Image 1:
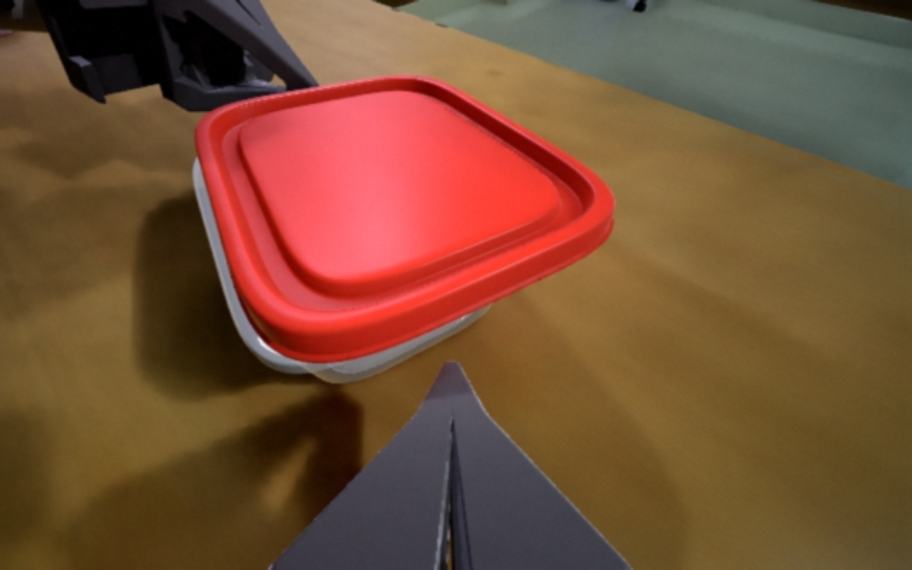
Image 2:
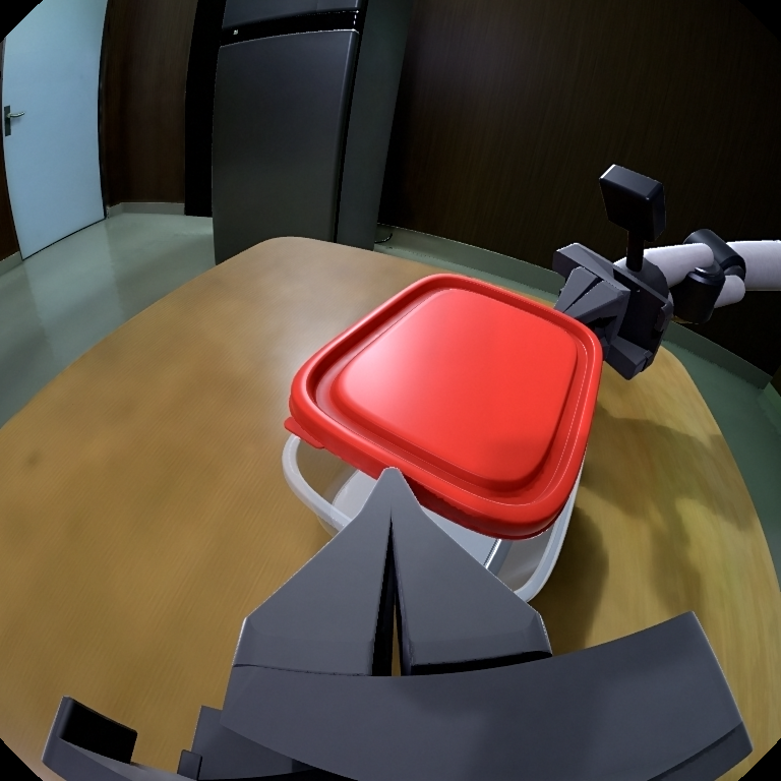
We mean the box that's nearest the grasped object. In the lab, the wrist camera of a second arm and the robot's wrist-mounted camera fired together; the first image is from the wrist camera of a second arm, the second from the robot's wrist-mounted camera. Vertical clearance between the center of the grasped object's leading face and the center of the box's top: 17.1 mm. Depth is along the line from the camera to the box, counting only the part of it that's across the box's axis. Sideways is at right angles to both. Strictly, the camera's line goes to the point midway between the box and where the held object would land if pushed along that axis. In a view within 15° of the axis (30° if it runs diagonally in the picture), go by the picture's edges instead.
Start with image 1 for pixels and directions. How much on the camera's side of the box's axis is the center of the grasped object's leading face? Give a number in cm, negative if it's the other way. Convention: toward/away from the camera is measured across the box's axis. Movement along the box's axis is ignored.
1.4

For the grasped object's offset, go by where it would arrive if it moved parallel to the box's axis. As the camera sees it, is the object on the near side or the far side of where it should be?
the near side

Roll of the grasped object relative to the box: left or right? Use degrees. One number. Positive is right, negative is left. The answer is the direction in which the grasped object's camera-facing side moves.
0

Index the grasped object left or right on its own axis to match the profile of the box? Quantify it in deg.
0 deg

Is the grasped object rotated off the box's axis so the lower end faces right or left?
left

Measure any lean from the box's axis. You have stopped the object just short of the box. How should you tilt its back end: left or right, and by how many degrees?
Left, 2°

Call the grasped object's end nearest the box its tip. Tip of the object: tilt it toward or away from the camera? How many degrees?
Away, 6°

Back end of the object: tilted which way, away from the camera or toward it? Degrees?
Away from the camera, 6°

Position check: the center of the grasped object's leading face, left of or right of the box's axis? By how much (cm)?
right, 1.5 cm

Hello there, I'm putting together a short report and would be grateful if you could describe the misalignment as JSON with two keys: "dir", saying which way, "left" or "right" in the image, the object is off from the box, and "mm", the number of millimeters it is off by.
{"dir": "right", "mm": 15}
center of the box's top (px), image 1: [350, 190]
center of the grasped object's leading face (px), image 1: [383, 170]
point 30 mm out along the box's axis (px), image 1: [334, 125]
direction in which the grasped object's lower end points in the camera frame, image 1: [-0.02, 0.69, 0.72]
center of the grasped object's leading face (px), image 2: [473, 368]
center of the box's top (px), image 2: [469, 424]
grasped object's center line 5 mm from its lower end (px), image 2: [475, 360]
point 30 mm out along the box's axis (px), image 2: [490, 374]
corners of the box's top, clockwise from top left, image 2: [250, 459], [430, 317], [595, 399], [532, 636]
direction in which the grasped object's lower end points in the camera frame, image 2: [-0.07, 0.72, 0.69]
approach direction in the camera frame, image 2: [-0.16, 0.75, 0.65]
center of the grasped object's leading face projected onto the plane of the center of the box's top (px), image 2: [463, 395]
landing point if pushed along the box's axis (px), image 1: [389, 204]
